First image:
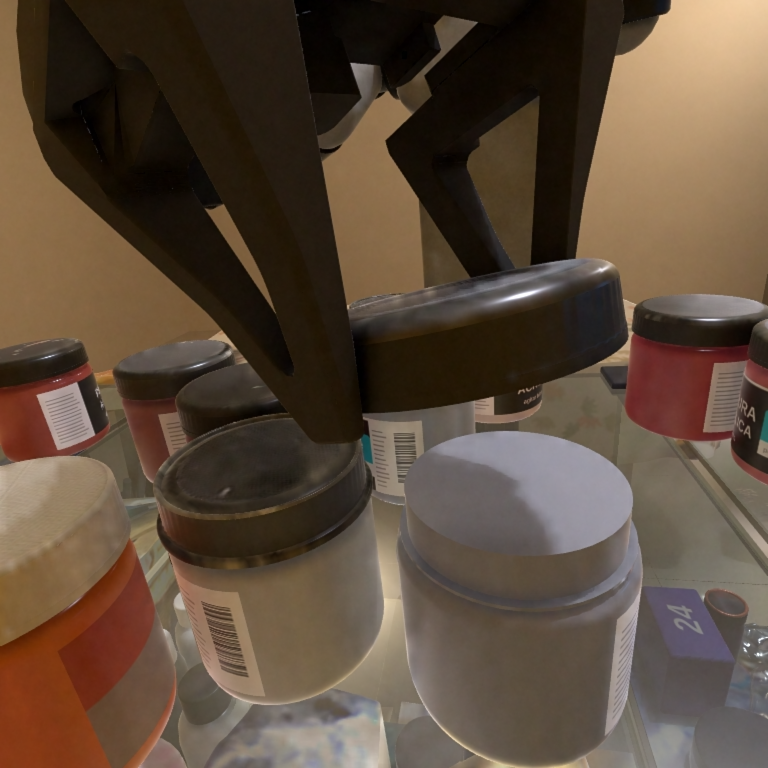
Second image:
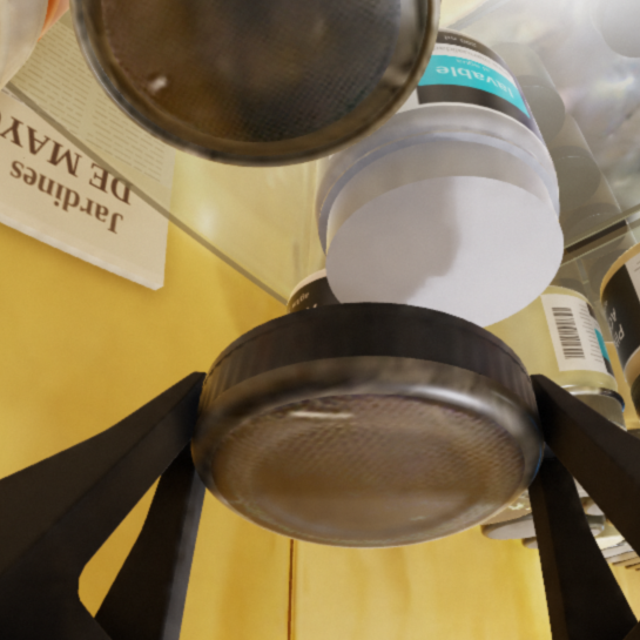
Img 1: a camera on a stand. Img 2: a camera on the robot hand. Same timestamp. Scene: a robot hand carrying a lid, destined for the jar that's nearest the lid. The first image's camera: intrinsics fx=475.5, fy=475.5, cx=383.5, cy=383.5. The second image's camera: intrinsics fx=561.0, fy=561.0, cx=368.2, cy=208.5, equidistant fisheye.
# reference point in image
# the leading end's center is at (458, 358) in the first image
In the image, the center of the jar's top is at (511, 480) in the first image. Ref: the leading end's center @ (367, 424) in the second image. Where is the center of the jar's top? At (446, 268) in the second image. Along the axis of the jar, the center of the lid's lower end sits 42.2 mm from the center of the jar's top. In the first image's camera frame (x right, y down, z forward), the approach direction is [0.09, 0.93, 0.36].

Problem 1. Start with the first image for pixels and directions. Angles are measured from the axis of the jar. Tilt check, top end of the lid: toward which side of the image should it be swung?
Right
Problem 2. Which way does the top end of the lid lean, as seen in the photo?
Left
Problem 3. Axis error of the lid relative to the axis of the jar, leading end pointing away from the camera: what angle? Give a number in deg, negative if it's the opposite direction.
-6
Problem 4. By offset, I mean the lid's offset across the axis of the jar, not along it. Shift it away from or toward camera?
Away
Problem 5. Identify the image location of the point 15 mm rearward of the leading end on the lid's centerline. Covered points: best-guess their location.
(445, 292)
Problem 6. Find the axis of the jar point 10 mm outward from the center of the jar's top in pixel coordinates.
(511, 449)
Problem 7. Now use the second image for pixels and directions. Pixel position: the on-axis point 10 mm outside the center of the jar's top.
(451, 299)
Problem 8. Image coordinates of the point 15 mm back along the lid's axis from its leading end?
(368, 486)
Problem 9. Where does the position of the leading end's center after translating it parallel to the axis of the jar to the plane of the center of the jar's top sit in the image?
(364, 269)
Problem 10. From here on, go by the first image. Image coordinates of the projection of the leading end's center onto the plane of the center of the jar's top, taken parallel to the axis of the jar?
(464, 514)
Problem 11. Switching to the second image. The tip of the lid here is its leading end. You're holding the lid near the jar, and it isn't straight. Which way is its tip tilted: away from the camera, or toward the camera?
away
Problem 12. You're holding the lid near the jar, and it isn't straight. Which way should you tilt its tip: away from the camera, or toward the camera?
toward
